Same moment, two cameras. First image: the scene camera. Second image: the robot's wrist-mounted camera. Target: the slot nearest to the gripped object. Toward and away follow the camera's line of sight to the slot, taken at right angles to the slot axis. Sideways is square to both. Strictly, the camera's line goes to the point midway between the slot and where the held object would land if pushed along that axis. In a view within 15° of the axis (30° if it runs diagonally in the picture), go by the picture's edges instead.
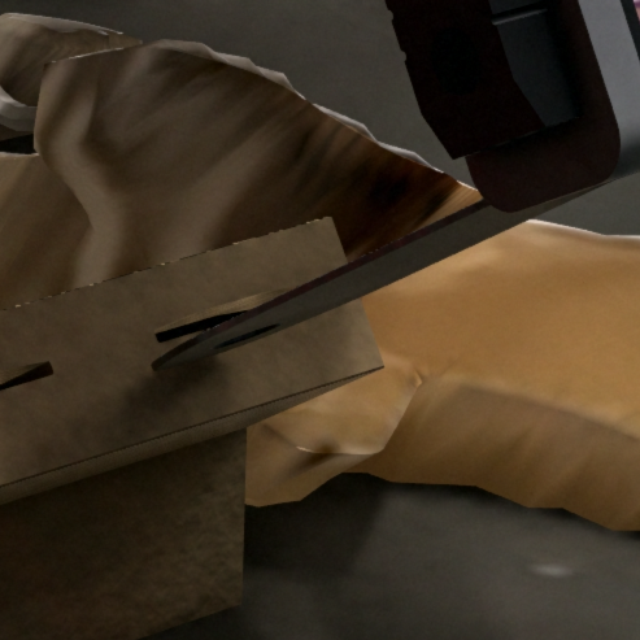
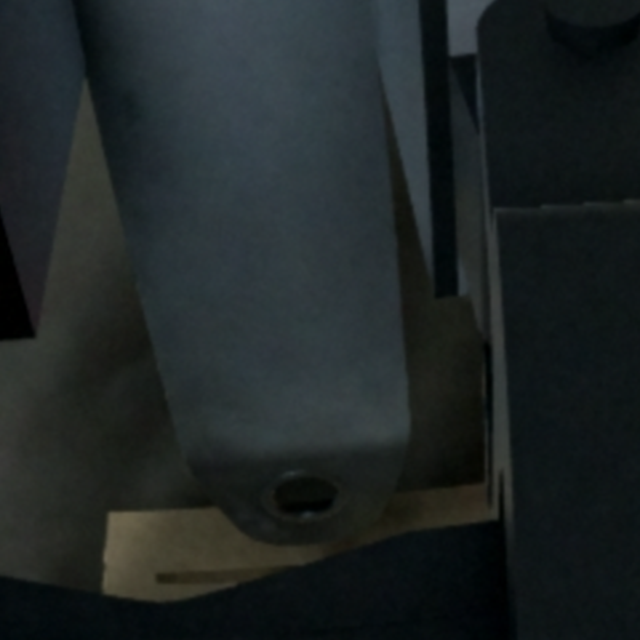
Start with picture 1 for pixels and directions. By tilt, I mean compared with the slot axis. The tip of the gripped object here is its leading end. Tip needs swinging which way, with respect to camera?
Away from the camera.
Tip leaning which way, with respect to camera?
Toward the camera.
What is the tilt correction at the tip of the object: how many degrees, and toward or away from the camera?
3.1° away from the camera
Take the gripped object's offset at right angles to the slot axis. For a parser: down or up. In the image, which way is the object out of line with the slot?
down
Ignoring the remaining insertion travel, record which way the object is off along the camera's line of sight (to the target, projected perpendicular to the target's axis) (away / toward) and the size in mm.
Toward, 9.0 mm
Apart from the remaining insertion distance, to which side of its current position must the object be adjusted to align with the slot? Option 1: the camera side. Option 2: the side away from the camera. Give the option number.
2
